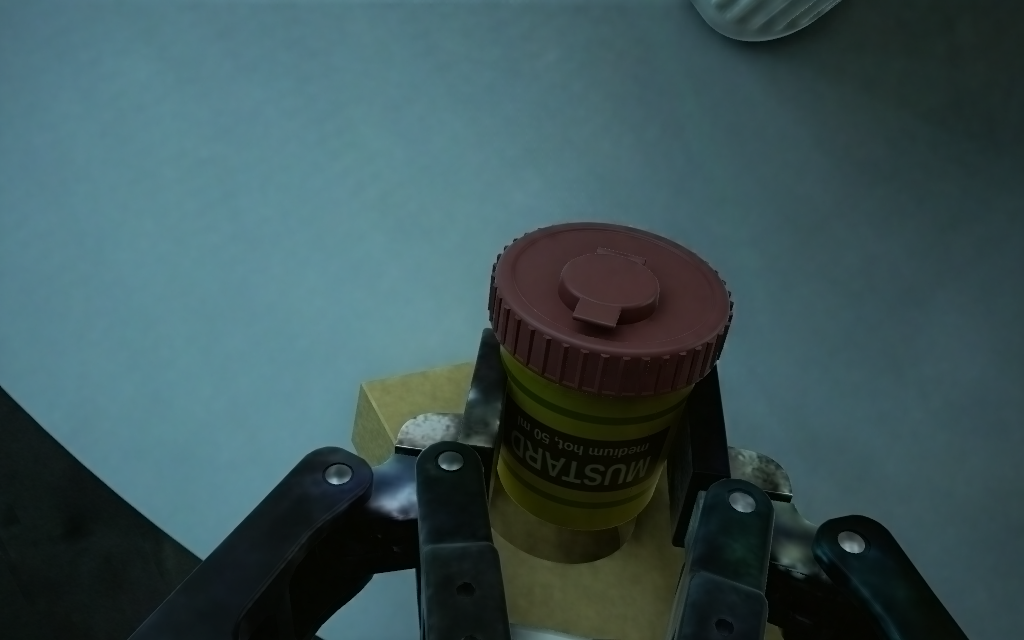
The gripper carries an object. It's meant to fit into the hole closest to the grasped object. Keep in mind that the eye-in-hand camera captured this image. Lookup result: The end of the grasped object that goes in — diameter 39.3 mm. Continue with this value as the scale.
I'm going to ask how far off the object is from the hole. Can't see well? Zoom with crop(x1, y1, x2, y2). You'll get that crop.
crop(300, 200, 730, 630)
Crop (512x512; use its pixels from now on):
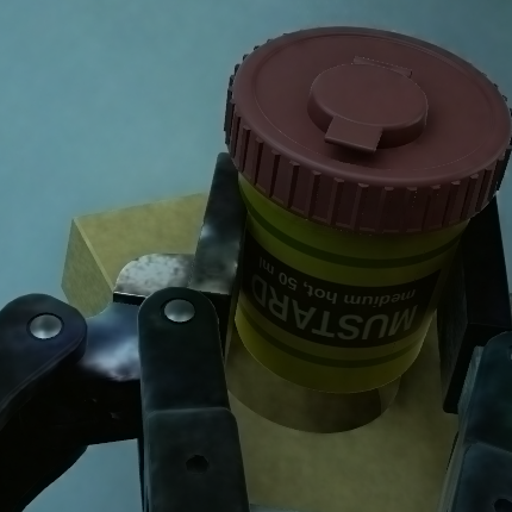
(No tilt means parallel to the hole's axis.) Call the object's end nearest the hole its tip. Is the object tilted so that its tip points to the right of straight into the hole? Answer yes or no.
yes
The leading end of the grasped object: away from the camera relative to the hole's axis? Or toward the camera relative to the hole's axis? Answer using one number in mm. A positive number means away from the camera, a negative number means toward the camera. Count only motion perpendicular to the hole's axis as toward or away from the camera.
2
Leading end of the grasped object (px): (327,321)
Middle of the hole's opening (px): (303,346)
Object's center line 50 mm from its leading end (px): (368,116)
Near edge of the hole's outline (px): (272,421)
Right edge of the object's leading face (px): (420,350)
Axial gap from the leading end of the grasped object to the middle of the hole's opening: 7 mm
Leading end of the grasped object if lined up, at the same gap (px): (312,324)
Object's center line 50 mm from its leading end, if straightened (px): (407,128)
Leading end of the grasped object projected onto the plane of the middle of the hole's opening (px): (318,343)
